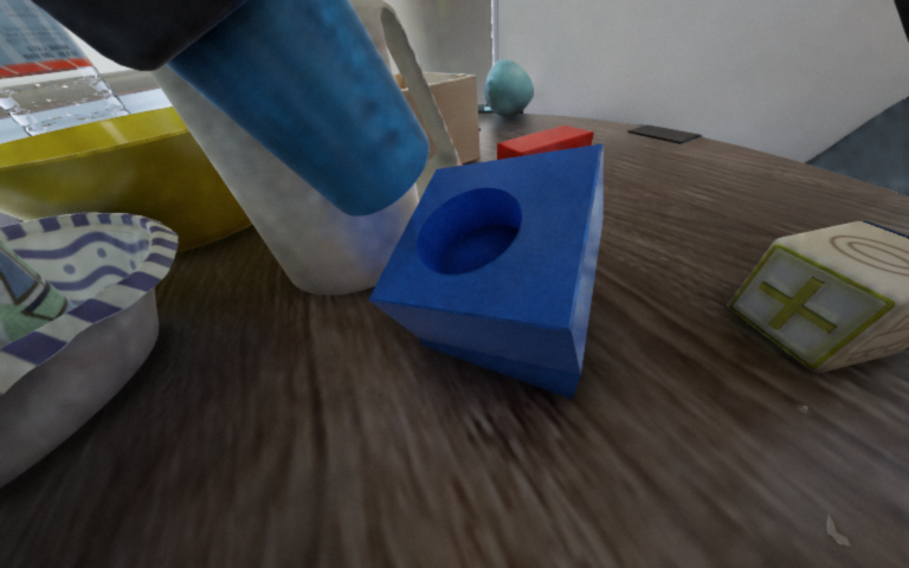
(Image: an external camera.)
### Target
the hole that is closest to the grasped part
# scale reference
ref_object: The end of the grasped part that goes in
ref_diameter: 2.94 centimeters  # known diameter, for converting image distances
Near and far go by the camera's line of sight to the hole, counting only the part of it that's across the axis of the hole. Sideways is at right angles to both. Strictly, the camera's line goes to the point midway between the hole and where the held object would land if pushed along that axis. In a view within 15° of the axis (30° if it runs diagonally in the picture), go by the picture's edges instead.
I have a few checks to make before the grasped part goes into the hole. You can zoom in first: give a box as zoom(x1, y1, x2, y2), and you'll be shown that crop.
zoom(140, 0, 570, 430)
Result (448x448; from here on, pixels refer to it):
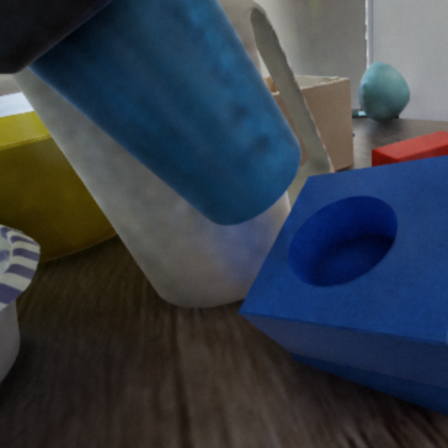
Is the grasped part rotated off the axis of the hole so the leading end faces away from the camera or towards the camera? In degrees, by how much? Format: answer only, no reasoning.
away, 8°
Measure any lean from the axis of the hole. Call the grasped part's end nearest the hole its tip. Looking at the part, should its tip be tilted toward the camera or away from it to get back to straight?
toward
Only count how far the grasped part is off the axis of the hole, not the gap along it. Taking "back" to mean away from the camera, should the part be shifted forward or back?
forward
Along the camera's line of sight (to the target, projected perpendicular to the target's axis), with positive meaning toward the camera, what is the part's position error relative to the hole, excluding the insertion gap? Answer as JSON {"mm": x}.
{"mm": -11.4}
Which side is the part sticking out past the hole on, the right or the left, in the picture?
left
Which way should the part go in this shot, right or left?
It should go right.
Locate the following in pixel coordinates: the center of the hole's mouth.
[339, 237]
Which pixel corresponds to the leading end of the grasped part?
[250, 177]
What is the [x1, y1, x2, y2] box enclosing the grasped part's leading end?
[204, 133, 302, 227]
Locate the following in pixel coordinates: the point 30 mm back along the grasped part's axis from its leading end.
[138, 44]
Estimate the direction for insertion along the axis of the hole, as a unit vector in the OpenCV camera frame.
[0.40, 0.52, 0.75]
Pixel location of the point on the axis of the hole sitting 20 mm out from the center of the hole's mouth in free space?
[306, 178]
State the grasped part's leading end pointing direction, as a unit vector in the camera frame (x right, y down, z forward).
[0.40, 0.39, 0.83]
